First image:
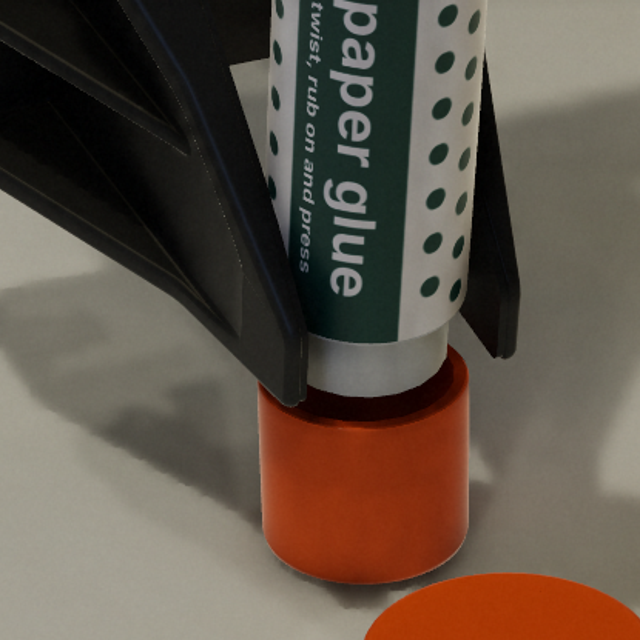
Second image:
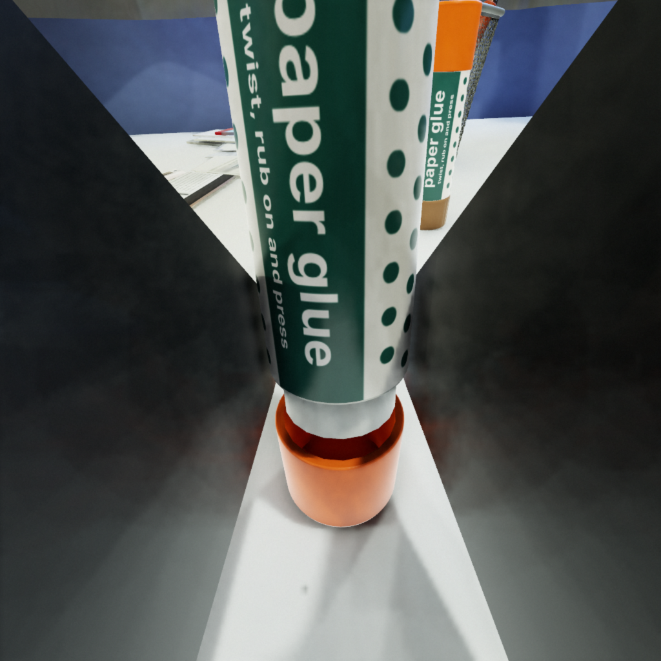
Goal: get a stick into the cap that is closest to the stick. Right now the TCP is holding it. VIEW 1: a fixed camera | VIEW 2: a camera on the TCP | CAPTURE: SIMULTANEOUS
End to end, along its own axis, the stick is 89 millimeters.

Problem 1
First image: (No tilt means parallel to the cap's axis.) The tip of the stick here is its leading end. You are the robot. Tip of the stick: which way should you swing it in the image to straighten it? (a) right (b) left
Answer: a

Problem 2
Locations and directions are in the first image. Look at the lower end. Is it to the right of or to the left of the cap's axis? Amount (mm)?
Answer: 0 mm

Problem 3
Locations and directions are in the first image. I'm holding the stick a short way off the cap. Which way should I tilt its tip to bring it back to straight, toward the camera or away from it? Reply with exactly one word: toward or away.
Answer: toward

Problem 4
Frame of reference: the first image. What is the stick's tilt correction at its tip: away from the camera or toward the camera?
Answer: The tip needs 7° toward the camera.
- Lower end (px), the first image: [360, 343]
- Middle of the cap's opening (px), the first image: [363, 373]
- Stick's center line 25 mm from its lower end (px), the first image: [368, 193]
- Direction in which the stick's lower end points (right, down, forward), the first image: [-0.04, 0.79, 0.61]
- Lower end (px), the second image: [339, 397]
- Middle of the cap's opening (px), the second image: [339, 410]
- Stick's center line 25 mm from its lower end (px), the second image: [336, 290]
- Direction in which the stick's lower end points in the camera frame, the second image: [0.04, 0.86, 0.50]
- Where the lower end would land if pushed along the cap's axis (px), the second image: [340, 411]
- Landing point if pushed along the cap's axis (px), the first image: [361, 373]

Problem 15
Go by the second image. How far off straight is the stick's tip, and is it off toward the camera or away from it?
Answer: 8°, toward the camera

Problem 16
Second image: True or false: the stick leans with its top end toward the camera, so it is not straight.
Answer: False

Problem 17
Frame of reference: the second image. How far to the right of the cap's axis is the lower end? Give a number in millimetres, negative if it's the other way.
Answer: 0
